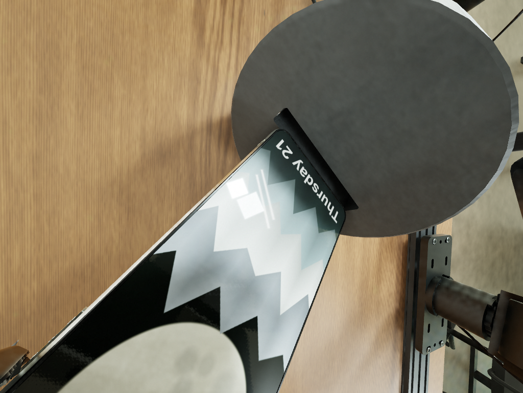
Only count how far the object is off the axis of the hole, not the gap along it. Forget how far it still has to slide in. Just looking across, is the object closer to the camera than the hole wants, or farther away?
farther away
